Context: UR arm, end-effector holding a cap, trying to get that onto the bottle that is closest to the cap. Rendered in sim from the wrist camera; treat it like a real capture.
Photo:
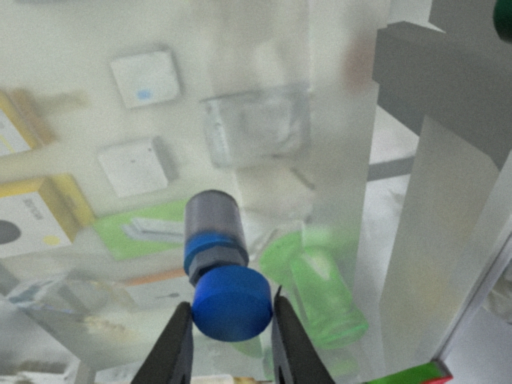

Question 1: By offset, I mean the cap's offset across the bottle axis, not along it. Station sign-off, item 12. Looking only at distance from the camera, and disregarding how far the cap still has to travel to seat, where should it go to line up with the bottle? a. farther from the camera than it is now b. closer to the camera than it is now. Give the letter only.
a
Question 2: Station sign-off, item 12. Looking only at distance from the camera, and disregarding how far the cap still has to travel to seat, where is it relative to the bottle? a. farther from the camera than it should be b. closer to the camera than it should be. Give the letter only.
b
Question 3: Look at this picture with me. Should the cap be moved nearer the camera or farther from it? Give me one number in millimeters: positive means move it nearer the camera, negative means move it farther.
-1.5 mm
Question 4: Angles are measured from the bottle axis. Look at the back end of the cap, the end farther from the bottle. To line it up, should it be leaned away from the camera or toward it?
Away
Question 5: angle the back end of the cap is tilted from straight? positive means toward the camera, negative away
+8°
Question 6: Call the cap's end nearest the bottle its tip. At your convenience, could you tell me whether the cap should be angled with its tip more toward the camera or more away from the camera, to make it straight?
Toward
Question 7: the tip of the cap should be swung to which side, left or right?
left
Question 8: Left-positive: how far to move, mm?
4.5 mm
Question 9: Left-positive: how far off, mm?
-4.5 mm
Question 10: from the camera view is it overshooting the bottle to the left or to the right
to the right
